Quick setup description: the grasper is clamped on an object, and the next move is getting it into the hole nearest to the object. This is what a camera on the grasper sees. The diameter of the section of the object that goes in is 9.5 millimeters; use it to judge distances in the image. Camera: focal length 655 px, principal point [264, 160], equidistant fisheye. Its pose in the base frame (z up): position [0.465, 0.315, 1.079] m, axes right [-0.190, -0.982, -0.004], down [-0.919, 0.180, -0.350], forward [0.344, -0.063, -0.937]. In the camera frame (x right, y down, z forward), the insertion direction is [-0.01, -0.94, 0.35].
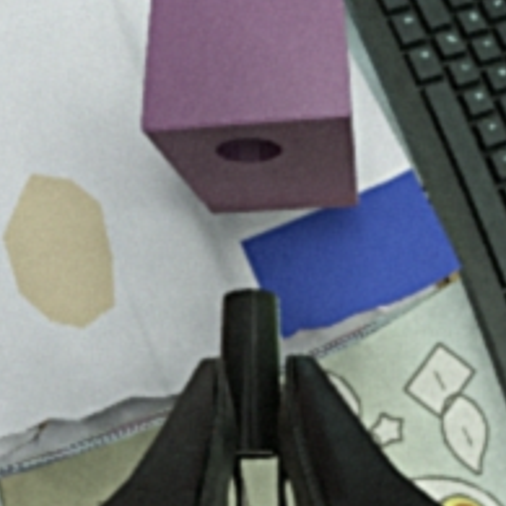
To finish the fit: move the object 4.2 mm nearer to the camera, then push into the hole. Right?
No. Swing the object's tail end 12° further from the camera, pivoting on its leading end. Then make that move, and push it straight in.
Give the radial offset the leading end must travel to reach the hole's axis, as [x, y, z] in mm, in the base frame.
[0.0, 0.0, 4.2]
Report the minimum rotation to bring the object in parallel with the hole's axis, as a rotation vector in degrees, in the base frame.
[-2, -12, 0]
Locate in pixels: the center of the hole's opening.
[248, 151]
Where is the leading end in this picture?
[250, 298]
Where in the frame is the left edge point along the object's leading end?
[221, 298]
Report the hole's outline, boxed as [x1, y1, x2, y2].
[214, 137, 282, 162]
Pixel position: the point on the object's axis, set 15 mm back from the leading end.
[250, 389]
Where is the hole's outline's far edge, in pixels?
[248, 162]
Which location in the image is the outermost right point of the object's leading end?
[278, 298]
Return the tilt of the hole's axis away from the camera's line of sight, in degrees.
69°
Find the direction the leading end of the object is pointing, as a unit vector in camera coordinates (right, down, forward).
[-0.01, -0.84, 0.54]
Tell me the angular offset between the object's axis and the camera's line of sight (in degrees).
70°
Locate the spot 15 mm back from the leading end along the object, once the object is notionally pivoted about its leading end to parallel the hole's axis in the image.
[250, 391]
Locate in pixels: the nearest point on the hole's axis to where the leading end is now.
[249, 294]
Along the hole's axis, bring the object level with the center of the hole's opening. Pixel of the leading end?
[249, 160]
